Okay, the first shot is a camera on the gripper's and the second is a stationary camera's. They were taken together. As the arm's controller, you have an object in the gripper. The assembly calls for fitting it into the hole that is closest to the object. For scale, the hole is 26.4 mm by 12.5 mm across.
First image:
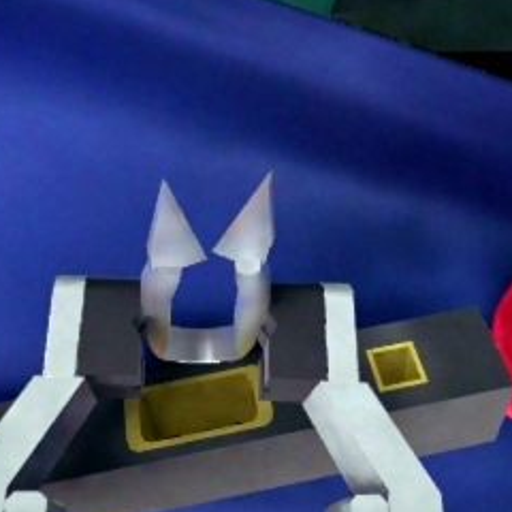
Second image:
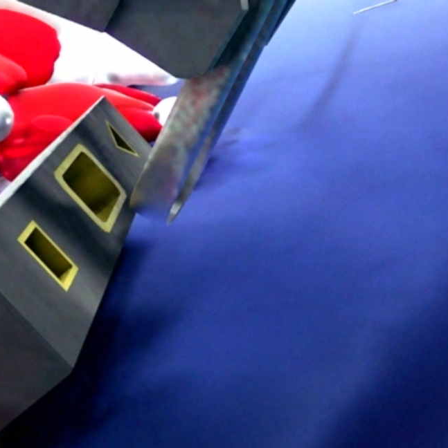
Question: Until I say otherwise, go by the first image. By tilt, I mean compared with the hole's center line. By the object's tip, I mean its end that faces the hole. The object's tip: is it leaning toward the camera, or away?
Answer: away
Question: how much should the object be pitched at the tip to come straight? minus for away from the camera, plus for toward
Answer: +24°
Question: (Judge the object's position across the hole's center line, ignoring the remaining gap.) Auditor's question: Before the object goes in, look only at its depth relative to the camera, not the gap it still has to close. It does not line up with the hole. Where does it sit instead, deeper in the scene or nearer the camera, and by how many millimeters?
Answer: Deeper in the scene, 12.1 mm
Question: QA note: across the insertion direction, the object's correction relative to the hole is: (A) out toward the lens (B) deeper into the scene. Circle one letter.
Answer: A
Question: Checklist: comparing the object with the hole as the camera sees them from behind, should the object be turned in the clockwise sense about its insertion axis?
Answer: No
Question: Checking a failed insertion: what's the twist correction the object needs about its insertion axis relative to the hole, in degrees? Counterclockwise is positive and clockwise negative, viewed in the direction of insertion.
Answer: 9°
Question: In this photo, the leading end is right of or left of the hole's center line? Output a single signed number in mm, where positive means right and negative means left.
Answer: 4.2
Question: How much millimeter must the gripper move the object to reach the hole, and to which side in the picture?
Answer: 4.2 mm to the left
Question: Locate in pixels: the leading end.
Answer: (200, 346)
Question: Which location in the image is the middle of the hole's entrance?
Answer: (197, 407)
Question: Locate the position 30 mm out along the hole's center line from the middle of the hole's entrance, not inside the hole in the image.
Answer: (176, 334)
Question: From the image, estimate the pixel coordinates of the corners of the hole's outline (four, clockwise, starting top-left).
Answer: (137, 394), (249, 371), (260, 420), (141, 444)
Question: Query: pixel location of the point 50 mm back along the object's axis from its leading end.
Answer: (205, 293)
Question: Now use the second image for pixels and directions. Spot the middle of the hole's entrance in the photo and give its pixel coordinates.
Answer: (92, 185)
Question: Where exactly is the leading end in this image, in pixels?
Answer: (151, 217)
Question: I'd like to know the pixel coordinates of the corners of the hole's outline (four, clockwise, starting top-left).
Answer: (82, 149), (121, 191), (104, 225), (60, 177)
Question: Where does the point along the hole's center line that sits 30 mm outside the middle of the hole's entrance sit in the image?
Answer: (204, 85)
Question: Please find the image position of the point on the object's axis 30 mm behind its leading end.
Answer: (216, 82)
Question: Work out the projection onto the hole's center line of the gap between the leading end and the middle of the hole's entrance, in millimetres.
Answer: 5.2 mm
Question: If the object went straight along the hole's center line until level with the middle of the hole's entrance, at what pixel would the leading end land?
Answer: (132, 233)
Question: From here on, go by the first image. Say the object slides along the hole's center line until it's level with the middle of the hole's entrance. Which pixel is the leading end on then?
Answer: (203, 357)
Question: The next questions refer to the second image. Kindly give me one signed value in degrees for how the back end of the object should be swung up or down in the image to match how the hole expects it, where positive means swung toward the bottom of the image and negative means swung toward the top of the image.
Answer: +22°
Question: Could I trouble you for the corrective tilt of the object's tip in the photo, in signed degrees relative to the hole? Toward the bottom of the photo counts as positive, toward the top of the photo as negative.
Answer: -22°
